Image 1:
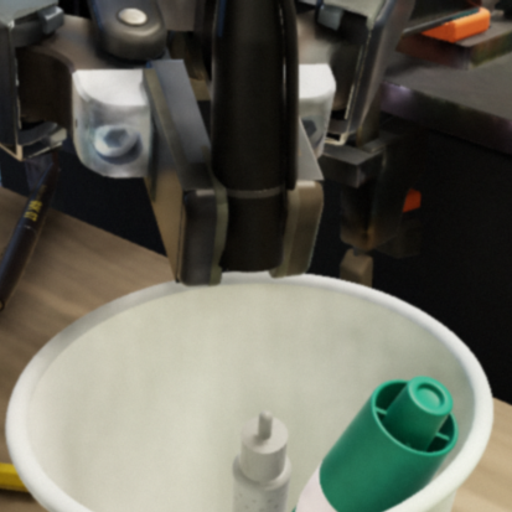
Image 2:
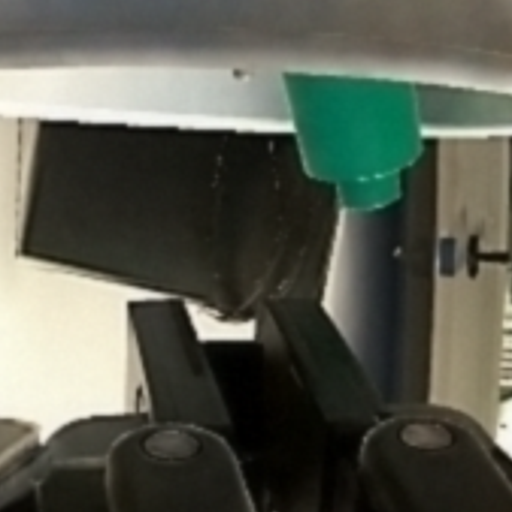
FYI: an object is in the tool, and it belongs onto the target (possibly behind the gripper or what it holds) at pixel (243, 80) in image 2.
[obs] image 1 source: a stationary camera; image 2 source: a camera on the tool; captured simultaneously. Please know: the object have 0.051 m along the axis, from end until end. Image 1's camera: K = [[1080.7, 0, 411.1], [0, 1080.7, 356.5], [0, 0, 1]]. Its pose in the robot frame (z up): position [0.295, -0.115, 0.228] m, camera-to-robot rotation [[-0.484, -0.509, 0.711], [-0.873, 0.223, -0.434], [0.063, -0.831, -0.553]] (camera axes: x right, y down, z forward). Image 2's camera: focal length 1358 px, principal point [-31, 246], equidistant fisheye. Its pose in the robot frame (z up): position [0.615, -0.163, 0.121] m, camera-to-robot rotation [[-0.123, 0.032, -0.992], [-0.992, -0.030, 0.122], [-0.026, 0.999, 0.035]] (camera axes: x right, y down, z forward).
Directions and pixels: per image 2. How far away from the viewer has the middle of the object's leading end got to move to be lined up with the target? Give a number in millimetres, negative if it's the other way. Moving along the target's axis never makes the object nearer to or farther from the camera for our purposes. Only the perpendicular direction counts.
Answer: 1.7
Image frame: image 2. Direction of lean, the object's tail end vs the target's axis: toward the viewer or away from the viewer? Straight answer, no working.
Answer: Toward
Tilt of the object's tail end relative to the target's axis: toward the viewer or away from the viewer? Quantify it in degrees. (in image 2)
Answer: 4° toward
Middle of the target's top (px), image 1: [266, 412]
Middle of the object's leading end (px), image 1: [248, 257]
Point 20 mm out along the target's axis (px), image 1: [264, 321]
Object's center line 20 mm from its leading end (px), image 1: [248, 144]
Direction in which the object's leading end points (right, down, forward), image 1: [-0.08, 0.87, 0.48]
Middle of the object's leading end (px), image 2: [219, 341]
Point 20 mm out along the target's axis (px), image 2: [239, 241]
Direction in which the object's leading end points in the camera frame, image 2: [-0.02, -1.00, 0.04]
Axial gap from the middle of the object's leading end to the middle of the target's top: 32.5 mm
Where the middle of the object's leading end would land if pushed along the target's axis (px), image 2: [226, 79]
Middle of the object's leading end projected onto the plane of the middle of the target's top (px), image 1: [252, 410]
